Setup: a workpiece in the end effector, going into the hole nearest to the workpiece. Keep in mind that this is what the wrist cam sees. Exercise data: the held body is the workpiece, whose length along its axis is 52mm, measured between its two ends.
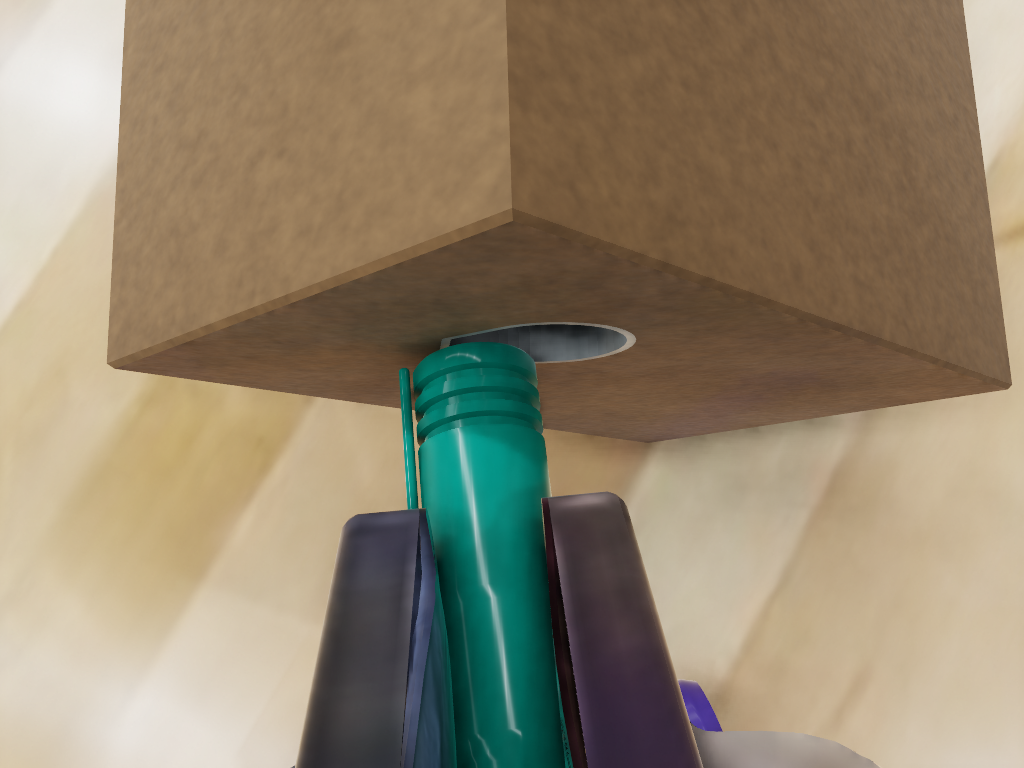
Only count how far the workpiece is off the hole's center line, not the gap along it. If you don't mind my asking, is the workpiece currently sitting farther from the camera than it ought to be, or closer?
farther
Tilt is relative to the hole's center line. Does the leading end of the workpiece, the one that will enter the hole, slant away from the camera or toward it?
away
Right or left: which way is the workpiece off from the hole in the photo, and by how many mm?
Left, 6.9 mm
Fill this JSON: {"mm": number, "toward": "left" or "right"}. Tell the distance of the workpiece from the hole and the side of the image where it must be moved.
{"mm": 6.9, "toward": "right"}
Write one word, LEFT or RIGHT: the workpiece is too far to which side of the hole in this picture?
LEFT
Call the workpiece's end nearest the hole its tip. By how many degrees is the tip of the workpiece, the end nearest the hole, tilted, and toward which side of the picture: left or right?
5° to the left
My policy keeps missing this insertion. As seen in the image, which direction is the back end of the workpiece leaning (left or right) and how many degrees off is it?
Right, 5 degrees
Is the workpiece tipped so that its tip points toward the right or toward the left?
Its tip points toward the left.
